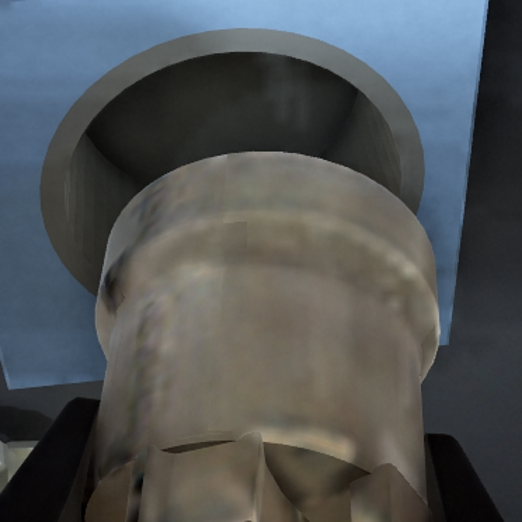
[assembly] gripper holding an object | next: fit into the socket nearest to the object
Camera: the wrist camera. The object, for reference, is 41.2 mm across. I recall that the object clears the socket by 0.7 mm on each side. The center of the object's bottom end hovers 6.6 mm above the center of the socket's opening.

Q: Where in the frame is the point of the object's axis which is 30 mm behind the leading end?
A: (255,485)
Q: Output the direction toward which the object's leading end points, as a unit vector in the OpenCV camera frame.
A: [0.08, -0.67, 0.74]
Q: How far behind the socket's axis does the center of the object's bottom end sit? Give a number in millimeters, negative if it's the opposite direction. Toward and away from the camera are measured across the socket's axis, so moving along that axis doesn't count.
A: 7.2
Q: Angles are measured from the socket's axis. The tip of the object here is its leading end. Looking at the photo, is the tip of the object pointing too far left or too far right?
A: It's pointing too far right.
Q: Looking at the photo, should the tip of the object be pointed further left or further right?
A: It should be pointed further left.
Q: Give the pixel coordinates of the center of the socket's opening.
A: (234,198)
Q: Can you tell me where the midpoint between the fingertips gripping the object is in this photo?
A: (258,448)
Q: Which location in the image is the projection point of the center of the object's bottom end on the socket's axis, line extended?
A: (239,233)
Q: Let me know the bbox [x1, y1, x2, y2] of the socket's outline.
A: [64, 51, 400, 319]
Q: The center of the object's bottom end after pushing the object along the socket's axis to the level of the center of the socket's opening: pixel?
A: (263,237)
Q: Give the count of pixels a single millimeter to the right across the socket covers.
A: 8.0
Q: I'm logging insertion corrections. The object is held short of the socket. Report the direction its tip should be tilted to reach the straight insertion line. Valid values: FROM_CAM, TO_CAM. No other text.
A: FROM_CAM
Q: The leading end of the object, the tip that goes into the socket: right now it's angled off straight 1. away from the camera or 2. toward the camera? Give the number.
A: 2
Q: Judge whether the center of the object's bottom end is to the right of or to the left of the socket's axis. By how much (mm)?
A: Right, 2.8 mm
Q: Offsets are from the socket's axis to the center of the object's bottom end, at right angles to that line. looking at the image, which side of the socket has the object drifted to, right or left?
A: right
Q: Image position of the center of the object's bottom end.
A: (269,272)
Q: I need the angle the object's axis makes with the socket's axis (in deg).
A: 10.1°
